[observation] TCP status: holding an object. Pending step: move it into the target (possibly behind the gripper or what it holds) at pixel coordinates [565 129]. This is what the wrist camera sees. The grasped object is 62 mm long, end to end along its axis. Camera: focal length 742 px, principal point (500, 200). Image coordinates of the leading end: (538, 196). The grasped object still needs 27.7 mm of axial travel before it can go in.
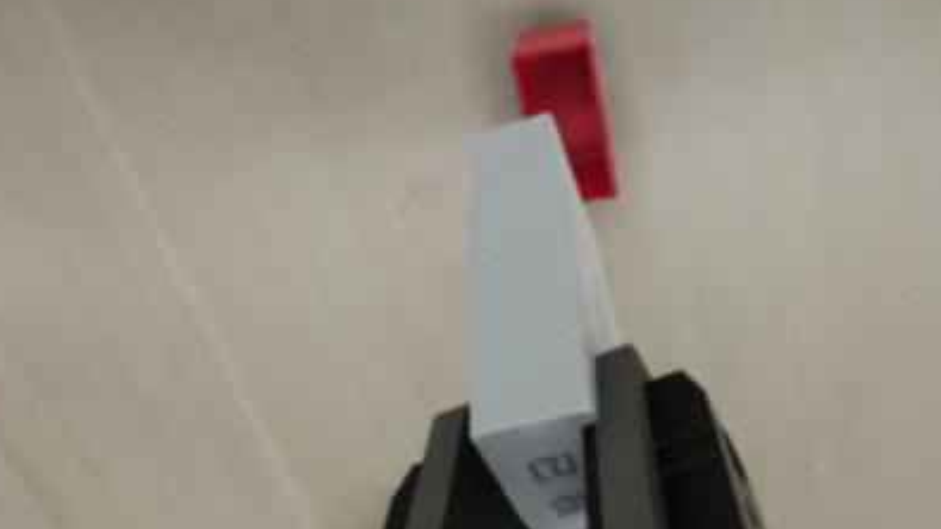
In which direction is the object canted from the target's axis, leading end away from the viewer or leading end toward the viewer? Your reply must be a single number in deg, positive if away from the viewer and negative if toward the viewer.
-11

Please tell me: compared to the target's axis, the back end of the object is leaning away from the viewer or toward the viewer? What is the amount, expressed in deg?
Away, 11°

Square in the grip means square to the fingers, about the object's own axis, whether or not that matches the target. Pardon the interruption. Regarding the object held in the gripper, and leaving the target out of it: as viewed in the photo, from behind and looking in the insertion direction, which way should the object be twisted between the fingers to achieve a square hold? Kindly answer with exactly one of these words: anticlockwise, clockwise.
anticlockwise

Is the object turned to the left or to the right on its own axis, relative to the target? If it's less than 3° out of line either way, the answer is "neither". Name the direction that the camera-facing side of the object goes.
Left

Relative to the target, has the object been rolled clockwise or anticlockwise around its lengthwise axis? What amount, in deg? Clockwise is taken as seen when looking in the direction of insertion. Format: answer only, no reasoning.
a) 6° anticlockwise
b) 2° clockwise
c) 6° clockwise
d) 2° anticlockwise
a

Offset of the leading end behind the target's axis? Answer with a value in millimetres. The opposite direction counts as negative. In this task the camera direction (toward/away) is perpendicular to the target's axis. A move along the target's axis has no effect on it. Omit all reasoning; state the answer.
+3.5

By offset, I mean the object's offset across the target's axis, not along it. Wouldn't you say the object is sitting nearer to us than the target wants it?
No

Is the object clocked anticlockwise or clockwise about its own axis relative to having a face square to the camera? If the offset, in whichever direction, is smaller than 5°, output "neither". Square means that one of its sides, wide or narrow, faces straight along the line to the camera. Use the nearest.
Anticlockwise

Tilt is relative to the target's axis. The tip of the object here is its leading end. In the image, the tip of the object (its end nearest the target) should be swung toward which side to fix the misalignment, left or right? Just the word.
right

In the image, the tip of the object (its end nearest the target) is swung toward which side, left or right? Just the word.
left

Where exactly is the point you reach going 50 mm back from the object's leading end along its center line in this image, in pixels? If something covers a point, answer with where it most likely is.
(562, 418)

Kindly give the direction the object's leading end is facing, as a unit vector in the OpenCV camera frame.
[-0.02, -0.61, 0.79]

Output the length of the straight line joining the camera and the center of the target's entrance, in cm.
16.5 cm

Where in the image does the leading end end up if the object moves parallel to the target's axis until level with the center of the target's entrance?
(545, 142)
